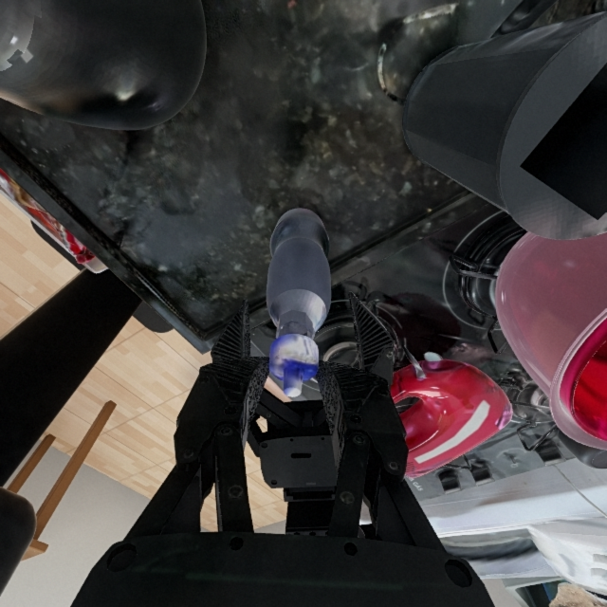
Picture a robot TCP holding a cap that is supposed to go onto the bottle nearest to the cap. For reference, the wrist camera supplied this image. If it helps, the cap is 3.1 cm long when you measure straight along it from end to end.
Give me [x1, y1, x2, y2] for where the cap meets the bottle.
[230, 290, 340, 400]
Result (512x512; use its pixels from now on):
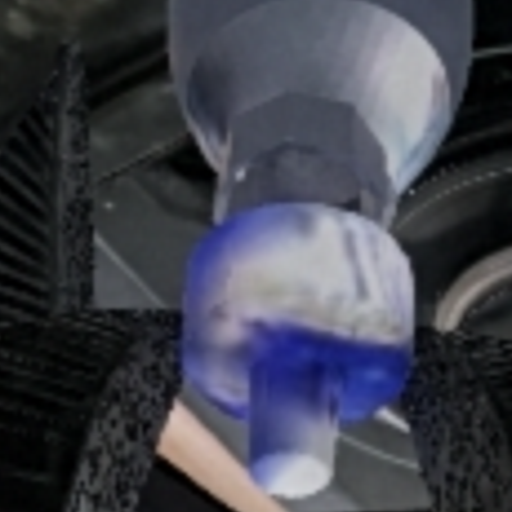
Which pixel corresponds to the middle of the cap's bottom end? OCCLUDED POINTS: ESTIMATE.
[300, 276]
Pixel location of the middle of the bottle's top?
[300, 210]
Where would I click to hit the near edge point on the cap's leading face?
[302, 200]
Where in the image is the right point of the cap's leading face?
[411, 280]
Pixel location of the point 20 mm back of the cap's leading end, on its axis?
[293, 399]
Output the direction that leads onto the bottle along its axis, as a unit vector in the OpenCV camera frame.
[0.00, -0.56, 0.83]
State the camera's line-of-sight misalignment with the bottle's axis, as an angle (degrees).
40
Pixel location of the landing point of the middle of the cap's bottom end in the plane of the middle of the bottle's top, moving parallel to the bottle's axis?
[302, 213]
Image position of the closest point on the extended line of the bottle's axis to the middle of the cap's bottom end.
[297, 273]
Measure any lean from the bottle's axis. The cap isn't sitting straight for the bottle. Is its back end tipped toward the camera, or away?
Away
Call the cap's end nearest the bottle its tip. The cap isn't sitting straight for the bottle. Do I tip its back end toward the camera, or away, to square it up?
Toward
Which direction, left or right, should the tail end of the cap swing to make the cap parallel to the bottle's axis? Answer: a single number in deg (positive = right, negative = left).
+1
